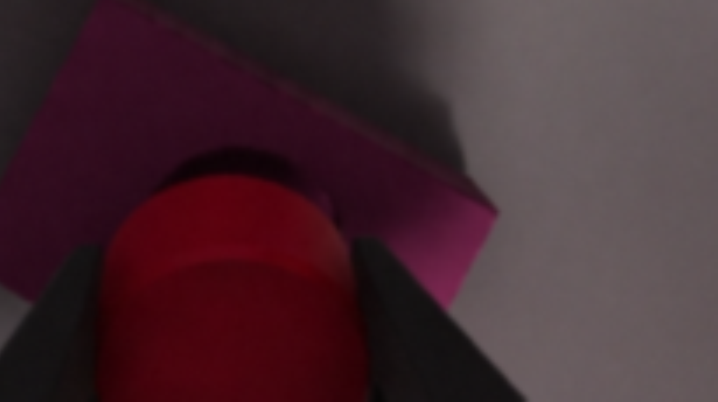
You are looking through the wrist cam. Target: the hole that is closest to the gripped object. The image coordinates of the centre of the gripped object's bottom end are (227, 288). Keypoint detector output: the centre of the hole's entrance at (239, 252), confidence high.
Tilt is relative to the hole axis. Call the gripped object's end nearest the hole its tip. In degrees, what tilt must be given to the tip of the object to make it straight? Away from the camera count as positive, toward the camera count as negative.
+16.4°

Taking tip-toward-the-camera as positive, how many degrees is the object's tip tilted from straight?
16.4 degrees

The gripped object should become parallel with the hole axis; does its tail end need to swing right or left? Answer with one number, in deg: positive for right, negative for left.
-7.0

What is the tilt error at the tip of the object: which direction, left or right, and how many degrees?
Left, 7.0°

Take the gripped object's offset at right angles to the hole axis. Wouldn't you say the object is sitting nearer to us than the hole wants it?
Yes

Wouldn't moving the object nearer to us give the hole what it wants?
No

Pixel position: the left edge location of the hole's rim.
(137, 236)

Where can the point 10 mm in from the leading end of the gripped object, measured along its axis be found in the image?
(230, 348)

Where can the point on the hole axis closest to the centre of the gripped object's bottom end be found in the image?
(229, 341)

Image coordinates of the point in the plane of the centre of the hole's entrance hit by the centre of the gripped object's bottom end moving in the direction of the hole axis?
(237, 211)

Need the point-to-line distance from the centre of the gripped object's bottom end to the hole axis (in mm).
6.2
